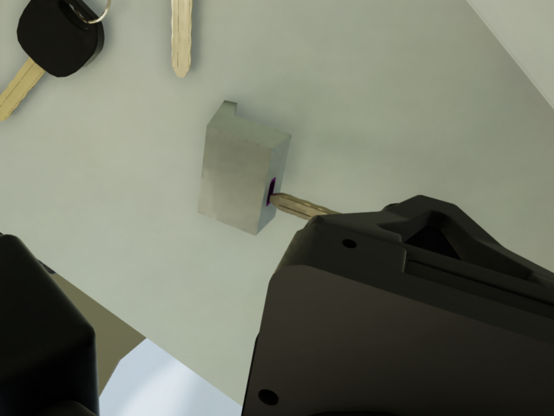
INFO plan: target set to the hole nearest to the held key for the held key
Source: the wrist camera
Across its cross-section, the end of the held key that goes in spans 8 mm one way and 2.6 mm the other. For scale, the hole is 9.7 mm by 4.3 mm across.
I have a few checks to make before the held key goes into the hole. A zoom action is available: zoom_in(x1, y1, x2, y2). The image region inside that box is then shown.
zoom_in(240, 140, 340, 240)
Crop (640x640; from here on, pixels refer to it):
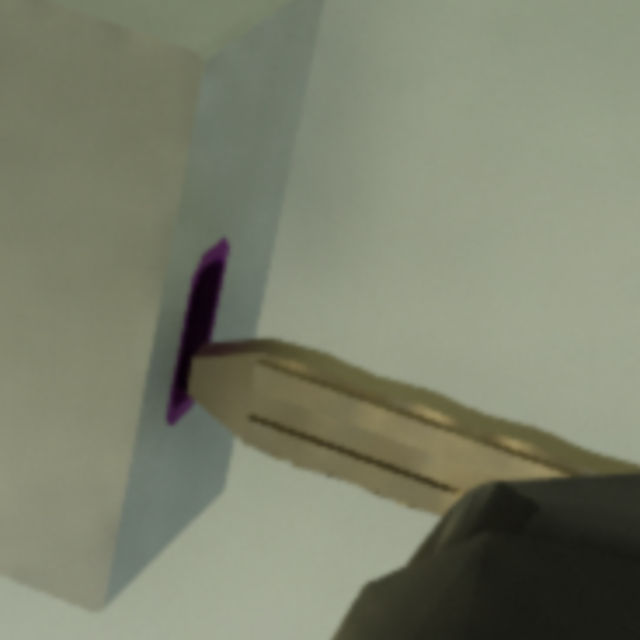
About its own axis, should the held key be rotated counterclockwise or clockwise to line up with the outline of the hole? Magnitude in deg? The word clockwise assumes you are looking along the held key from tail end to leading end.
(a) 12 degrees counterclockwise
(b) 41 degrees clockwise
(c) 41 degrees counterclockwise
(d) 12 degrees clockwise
d
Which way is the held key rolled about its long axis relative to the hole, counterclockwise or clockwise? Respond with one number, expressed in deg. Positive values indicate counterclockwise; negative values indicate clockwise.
+12
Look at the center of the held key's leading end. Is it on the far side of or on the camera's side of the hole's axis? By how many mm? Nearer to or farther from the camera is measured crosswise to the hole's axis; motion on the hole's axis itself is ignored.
camera's side, 1.9 mm
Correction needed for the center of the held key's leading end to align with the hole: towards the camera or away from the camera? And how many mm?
away, 1.9 mm
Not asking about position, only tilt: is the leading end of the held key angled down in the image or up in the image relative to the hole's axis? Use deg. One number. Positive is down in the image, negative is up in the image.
+1
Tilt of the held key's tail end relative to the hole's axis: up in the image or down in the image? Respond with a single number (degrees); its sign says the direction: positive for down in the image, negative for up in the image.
-1
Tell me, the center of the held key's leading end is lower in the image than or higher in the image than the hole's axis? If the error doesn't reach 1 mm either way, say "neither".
lower
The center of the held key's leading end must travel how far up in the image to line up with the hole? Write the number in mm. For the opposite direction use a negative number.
+2.1
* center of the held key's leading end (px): [194, 368]
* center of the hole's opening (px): [197, 332]
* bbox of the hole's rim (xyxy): [173, 257, 222, 406]
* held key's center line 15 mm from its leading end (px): [428, 453]
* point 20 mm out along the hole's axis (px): [502, 445]
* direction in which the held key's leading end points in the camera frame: [-0.92, -0.34, 0.21]
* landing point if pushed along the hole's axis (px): [176, 361]
